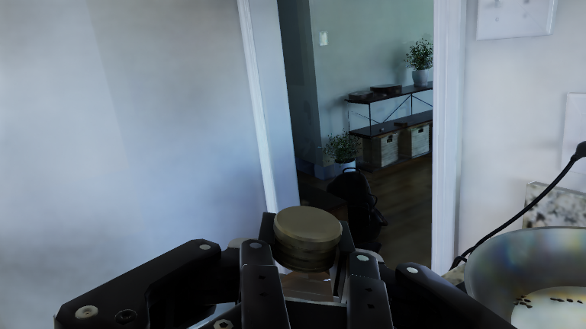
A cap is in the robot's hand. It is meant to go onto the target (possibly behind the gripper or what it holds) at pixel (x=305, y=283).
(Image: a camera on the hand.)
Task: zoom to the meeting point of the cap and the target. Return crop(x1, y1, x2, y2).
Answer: crop(210, 179, 360, 329)
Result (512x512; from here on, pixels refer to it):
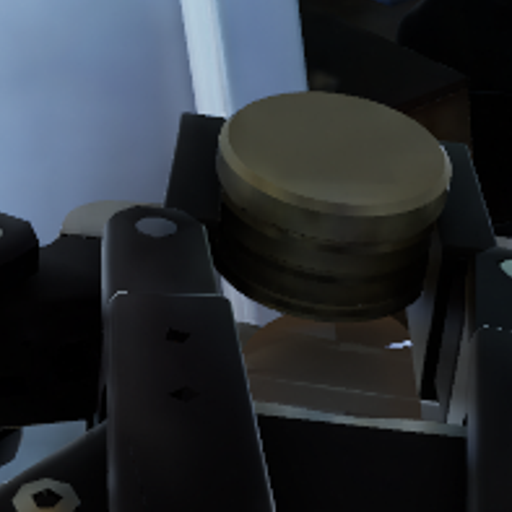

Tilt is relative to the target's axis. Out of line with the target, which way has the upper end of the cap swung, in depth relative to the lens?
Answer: Toward the lens

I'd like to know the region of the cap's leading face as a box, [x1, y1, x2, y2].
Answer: [206, 189, 430, 324]

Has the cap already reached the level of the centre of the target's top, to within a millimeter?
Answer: no

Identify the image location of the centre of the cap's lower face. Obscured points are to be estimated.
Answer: (318, 251)

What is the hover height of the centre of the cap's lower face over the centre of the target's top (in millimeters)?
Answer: 16.4 mm

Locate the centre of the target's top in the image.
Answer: (327, 356)

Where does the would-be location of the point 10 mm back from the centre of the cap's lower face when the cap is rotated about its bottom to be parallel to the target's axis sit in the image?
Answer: (311, 186)

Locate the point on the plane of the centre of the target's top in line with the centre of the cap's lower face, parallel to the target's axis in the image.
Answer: (330, 353)

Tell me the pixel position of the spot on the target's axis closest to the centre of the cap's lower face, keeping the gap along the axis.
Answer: (315, 253)

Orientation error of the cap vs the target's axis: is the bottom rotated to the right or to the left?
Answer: left

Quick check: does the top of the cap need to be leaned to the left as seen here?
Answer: Yes.
